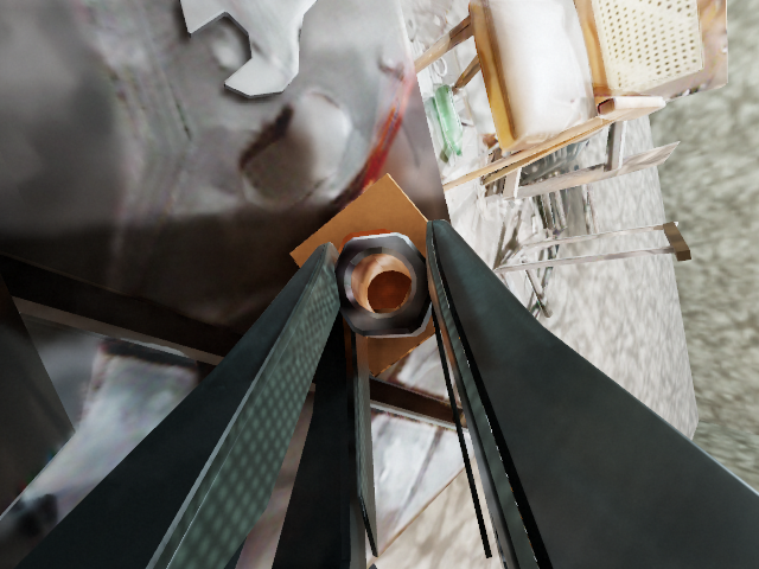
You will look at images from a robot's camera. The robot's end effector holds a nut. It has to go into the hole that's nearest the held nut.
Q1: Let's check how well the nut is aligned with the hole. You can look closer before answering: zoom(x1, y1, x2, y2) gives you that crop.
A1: zoom(270, 180, 500, 410)
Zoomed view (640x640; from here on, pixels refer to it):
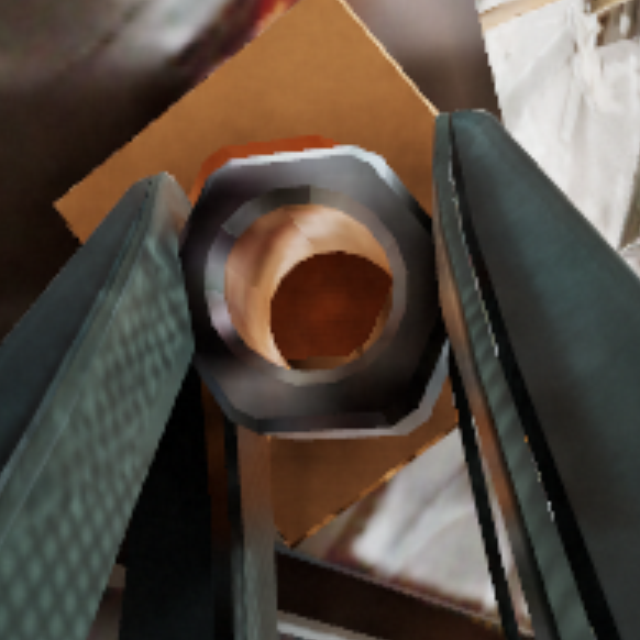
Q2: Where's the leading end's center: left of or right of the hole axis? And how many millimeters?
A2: Right, 6.9 mm
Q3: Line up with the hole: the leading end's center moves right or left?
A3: Left
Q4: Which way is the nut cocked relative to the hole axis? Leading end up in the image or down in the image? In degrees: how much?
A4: Down, 7.2°
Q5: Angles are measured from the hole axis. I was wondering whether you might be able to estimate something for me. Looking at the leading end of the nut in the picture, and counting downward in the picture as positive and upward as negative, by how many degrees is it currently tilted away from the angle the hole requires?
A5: +7.2°
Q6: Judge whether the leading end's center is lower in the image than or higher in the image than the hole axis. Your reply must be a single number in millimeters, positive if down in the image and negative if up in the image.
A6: 8.0
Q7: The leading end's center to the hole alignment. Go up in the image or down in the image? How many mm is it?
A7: Up, 8.0 mm
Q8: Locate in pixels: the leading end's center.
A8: (339, 321)
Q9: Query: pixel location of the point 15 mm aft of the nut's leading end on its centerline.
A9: (305, 283)
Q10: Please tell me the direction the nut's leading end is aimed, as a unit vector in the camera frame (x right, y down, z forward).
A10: [0.21, 0.22, 0.95]
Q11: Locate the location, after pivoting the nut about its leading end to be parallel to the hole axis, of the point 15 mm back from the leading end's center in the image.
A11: (308, 309)
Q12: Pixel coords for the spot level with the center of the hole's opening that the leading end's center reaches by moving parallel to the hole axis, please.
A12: (350, 325)
